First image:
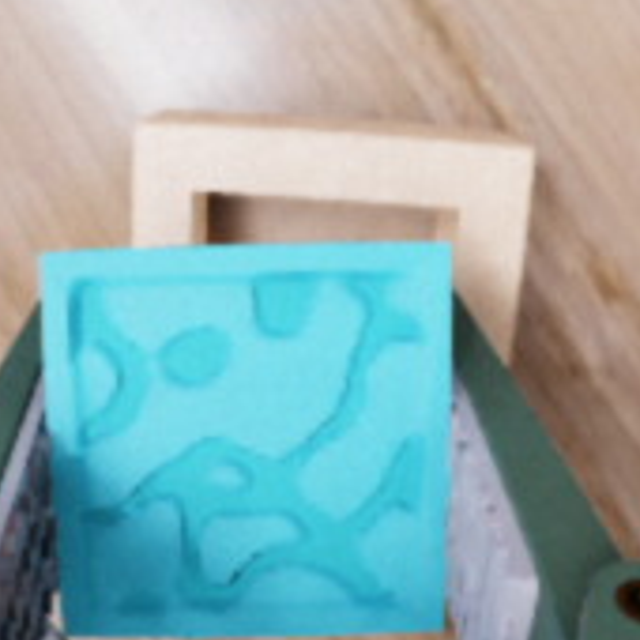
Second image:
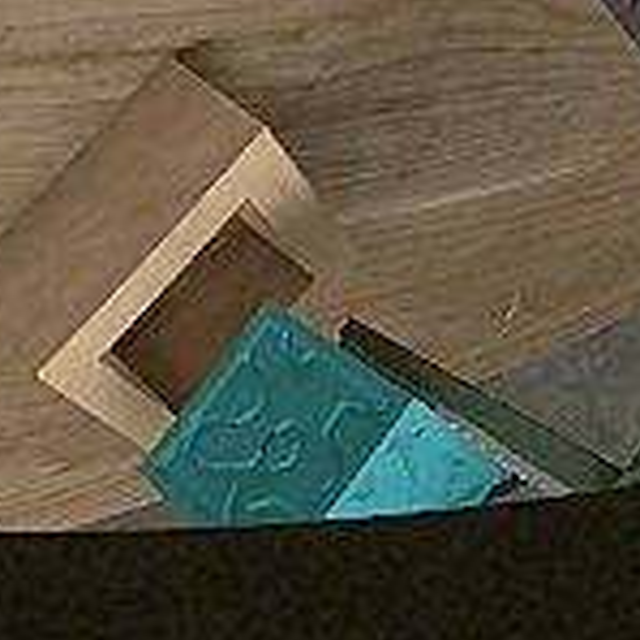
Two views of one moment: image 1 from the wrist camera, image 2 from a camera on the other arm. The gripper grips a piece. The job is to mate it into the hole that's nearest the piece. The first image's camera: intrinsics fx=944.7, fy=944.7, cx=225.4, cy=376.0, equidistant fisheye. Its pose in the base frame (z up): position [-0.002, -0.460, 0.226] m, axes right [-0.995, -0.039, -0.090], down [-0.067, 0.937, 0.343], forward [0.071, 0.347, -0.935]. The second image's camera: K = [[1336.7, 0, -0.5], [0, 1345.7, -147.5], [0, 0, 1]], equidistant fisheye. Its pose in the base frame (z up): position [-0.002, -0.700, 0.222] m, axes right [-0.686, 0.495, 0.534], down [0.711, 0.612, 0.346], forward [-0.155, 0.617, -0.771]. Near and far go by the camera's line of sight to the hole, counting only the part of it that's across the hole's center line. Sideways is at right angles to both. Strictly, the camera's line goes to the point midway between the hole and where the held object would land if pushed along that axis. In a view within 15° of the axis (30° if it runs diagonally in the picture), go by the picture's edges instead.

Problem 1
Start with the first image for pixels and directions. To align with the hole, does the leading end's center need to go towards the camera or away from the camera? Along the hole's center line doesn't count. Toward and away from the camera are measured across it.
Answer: towards
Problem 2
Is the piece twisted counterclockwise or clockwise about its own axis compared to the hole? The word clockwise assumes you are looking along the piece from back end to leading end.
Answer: counterclockwise
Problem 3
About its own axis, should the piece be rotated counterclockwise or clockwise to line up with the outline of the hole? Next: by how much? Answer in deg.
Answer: clockwise, 4°
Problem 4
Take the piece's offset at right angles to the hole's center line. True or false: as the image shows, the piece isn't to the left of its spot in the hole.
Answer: False
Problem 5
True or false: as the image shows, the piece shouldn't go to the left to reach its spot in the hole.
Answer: True
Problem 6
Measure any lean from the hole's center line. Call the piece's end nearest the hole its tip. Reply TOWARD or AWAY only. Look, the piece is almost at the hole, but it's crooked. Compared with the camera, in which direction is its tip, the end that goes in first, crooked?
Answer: AWAY
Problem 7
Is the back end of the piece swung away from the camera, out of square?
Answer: No
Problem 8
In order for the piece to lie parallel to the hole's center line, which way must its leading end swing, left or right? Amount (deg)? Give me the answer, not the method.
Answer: right, 3°
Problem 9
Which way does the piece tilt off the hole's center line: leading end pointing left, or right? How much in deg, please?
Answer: left, 3°
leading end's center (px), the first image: (248, 387)
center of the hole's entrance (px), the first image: (317, 327)
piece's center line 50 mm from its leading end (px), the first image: (249, 450)
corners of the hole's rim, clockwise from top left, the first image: (191, 191), (460, 208), (431, 454), (184, 438)
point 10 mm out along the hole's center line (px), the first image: (317, 343)
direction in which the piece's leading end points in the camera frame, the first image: [0.02, -0.14, 0.99]
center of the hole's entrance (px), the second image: (214, 317)
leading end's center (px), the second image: (258, 421)
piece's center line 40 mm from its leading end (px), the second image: (365, 504)
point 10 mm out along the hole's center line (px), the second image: (240, 339)
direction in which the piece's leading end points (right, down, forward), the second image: [-0.46, -0.17, 0.87]
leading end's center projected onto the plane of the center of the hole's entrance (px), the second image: (187, 355)
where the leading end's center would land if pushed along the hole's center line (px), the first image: (258, 338)
